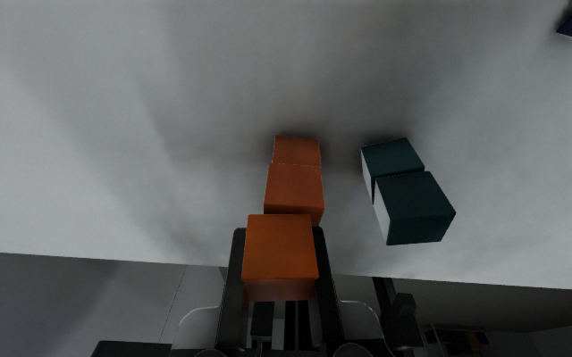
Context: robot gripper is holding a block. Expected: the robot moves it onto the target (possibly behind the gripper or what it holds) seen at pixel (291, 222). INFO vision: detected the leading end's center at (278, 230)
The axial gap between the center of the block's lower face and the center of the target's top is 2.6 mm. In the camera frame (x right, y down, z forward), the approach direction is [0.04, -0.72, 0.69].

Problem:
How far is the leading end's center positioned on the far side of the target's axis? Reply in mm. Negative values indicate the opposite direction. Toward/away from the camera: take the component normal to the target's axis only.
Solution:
+3

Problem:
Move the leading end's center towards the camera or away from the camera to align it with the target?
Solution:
Towards

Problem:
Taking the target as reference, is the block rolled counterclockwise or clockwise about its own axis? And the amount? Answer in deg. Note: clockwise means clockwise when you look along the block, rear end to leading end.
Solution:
Counterclockwise, 0.3 degrees

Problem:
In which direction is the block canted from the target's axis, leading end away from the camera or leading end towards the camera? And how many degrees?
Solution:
Away, 1.6 degrees

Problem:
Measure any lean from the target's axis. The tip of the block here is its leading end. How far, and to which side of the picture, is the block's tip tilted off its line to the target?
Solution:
4.7° to the left

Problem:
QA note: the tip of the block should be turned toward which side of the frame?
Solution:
Right

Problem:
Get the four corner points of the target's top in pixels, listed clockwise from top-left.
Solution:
(262, 203), (325, 207), (315, 238), (263, 234)

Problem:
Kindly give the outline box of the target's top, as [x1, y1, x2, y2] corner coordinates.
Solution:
[262, 203, 325, 238]

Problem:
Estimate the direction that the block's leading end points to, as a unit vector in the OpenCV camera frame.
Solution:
[-0.05, -0.70, 0.71]

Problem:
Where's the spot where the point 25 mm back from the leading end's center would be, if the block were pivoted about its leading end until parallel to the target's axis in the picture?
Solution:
(274, 290)

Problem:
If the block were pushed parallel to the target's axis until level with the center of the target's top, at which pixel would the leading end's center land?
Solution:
(278, 225)
